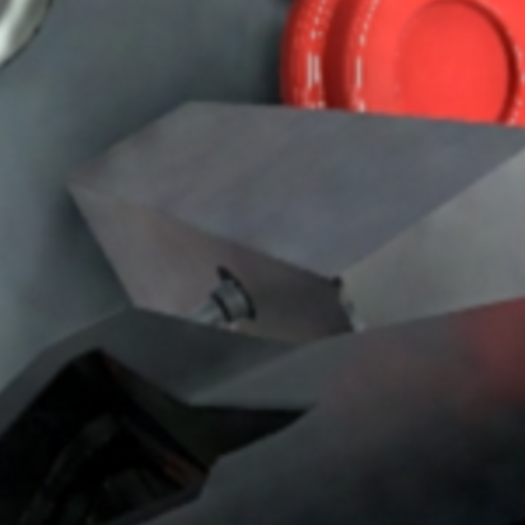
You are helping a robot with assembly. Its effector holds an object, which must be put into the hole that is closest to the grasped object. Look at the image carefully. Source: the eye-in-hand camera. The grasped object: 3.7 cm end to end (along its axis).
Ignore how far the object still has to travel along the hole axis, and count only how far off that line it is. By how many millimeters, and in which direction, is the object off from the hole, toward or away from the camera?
7.9 mm toward the camera
